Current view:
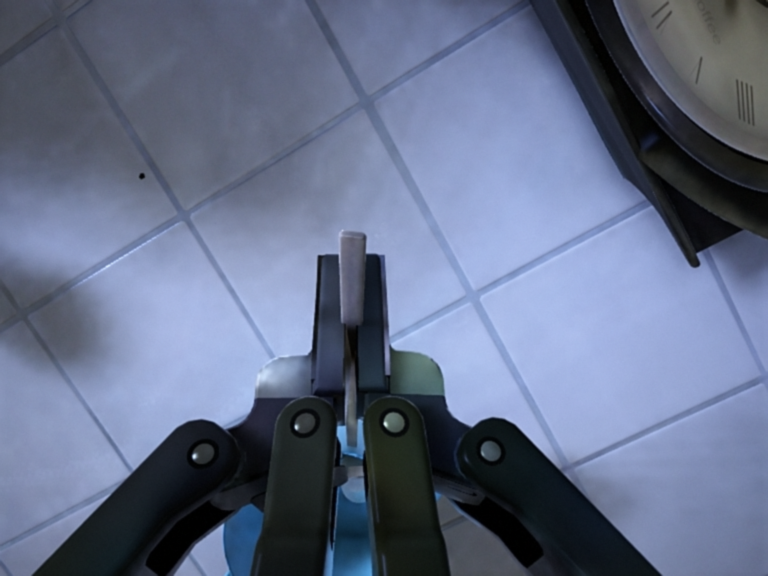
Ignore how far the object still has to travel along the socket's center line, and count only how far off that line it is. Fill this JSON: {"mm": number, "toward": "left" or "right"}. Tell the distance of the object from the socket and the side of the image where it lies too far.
{"mm": 1, "toward": "left"}
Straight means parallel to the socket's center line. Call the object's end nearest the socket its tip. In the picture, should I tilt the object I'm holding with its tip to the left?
No
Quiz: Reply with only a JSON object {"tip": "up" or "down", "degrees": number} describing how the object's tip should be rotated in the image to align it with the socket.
{"tip": "down", "degrees": 5}
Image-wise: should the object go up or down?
Down
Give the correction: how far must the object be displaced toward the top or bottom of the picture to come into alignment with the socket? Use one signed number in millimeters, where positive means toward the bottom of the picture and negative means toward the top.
+6 mm
